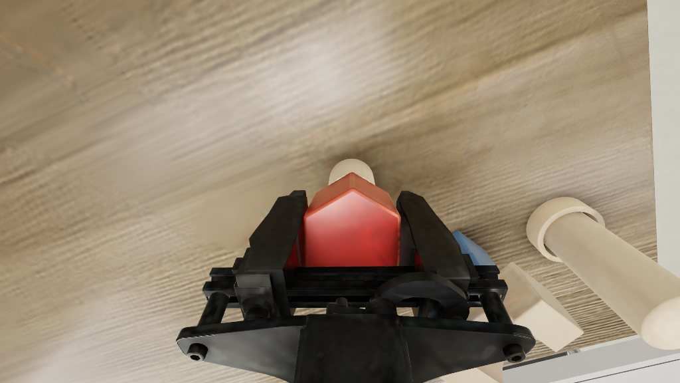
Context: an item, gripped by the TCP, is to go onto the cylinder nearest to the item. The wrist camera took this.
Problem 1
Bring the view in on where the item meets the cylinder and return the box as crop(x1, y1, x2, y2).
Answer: crop(280, 130, 450, 300)
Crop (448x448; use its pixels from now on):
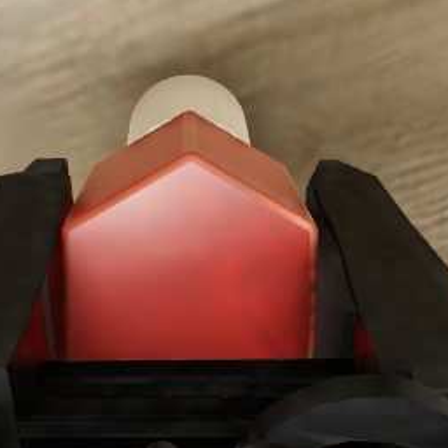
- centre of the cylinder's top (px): [188, 179]
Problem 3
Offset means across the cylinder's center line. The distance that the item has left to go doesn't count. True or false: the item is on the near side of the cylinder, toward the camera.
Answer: False
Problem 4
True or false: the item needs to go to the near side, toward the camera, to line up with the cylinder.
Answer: True
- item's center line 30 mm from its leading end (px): [189, 275]
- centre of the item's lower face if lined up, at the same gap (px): [189, 214]
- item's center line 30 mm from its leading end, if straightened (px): [190, 305]
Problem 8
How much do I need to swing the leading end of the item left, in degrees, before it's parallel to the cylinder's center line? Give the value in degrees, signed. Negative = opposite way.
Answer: 0
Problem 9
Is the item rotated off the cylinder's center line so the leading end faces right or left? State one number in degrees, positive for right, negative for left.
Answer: 0
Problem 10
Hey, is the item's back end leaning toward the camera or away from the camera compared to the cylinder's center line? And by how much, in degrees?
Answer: toward, 10°
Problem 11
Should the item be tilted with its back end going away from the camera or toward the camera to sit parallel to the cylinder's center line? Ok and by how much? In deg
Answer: away, 10°
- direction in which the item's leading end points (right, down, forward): [0.03, -0.22, 0.98]
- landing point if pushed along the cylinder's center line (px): [188, 186]
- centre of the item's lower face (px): [188, 221]
